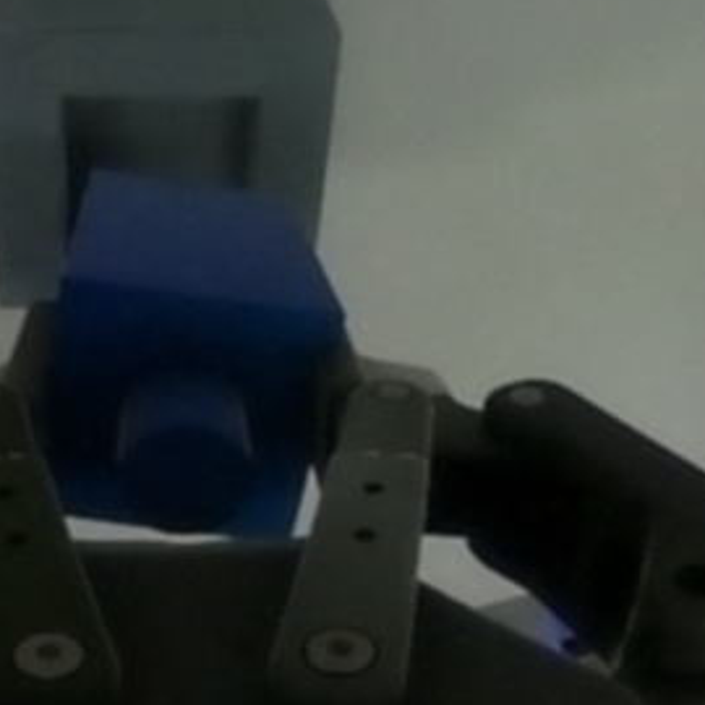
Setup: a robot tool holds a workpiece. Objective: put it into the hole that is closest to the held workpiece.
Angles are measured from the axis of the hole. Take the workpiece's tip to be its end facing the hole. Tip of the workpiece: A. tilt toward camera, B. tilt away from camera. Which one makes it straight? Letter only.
A

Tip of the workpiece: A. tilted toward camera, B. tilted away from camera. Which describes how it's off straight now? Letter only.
B

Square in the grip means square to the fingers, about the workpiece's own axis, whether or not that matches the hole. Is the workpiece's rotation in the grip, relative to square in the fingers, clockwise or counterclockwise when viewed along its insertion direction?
Clockwise

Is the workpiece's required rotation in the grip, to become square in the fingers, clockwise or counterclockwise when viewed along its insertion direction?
Counterclockwise

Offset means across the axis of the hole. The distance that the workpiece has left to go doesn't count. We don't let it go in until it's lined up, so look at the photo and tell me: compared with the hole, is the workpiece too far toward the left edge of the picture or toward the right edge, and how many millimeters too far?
Toward the right edge, 3.5 mm

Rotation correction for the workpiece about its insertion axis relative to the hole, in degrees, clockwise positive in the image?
-8

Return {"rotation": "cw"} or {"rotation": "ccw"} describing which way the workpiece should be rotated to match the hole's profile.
{"rotation": "ccw"}
